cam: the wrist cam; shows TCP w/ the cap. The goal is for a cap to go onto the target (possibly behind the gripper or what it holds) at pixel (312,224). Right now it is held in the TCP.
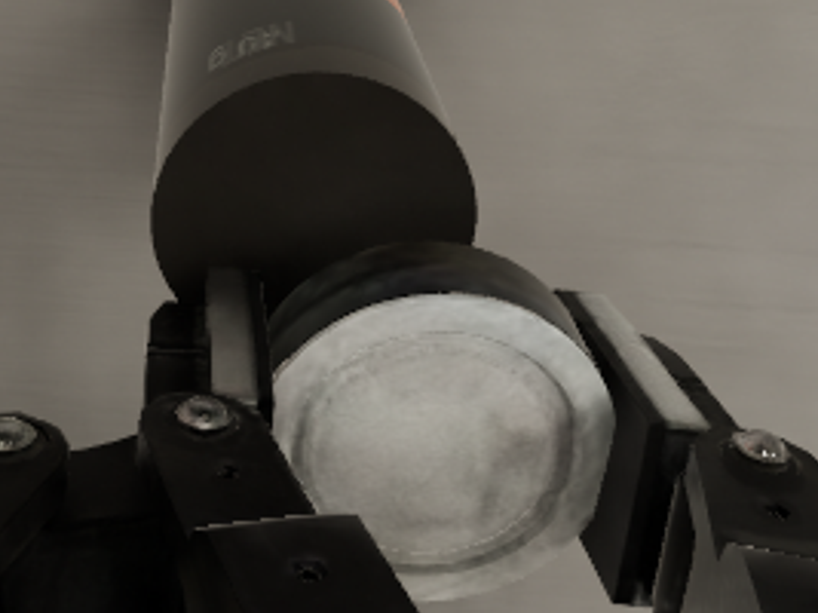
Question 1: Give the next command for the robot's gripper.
Move the cap 8.2 mm to the left and 17.8 mm toward the viewer. Then guide it straight on.
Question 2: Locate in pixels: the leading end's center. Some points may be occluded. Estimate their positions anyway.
(414, 392)
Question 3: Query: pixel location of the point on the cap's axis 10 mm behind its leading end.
(428, 442)
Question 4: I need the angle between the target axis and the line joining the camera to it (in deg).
28°
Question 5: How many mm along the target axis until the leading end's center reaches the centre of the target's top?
13.0 mm
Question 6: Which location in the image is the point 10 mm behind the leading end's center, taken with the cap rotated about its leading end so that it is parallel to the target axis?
(427, 444)
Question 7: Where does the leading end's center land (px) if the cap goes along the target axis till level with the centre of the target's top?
(400, 333)
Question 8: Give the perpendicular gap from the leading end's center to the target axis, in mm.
19.6 mm
